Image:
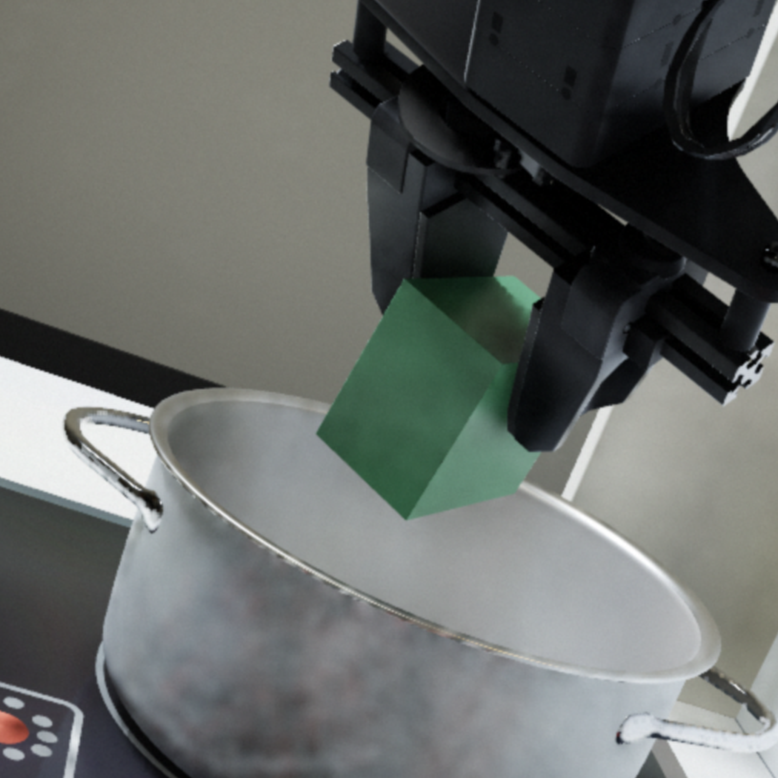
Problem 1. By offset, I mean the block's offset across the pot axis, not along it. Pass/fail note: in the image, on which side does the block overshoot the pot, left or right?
Left
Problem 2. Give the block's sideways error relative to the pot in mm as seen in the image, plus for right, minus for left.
-8.4 mm
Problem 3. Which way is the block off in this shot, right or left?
It's off to the left.
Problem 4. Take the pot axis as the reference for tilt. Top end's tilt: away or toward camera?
toward
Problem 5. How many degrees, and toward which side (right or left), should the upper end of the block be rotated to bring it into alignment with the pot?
8° to the left
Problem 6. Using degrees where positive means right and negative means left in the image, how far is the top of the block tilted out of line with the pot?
8°
